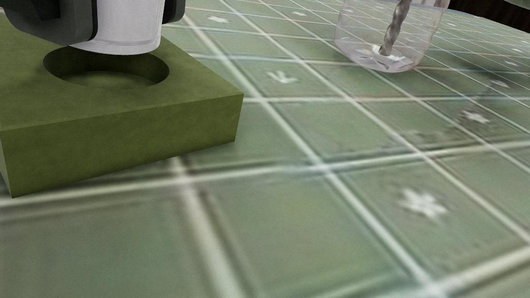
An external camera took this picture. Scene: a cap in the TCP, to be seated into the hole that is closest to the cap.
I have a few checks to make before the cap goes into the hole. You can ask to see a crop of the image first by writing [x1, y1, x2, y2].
[10, 0, 240, 230]
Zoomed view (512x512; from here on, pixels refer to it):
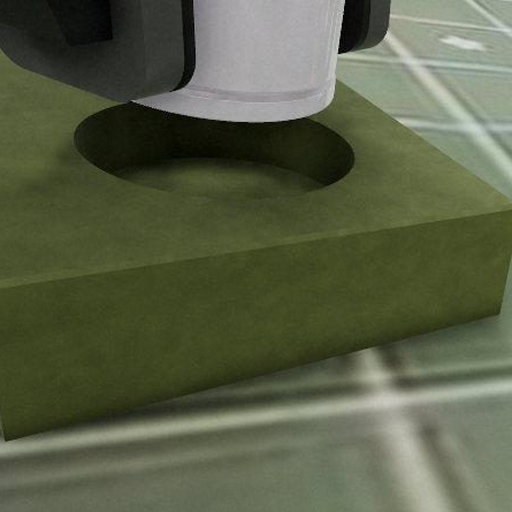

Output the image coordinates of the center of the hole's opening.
(222, 142)

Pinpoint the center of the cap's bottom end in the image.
(209, 71)

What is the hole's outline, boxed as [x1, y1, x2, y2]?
[73, 97, 354, 198]

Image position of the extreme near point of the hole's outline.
(224, 198)

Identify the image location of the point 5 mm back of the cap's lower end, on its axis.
(210, 33)

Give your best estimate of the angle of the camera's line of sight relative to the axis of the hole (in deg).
68°

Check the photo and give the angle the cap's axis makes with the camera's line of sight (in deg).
70°

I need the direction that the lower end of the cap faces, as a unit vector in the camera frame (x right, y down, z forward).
[-0.27, 0.81, 0.52]

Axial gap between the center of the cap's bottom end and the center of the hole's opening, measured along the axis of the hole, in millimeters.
10 mm

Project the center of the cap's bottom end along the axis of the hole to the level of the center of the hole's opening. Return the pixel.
(210, 143)

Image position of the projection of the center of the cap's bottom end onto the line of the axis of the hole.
(222, 72)

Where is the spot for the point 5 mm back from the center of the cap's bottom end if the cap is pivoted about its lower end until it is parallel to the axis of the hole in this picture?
(208, 32)

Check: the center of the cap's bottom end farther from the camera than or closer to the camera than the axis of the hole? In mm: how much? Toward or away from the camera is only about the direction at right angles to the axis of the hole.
closer, 1 mm

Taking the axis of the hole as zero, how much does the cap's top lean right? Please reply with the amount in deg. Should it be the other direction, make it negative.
3

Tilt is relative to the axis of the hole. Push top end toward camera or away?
away

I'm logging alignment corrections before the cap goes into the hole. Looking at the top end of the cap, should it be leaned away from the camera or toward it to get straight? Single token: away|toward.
away

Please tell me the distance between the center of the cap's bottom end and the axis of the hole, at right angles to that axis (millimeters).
2 mm
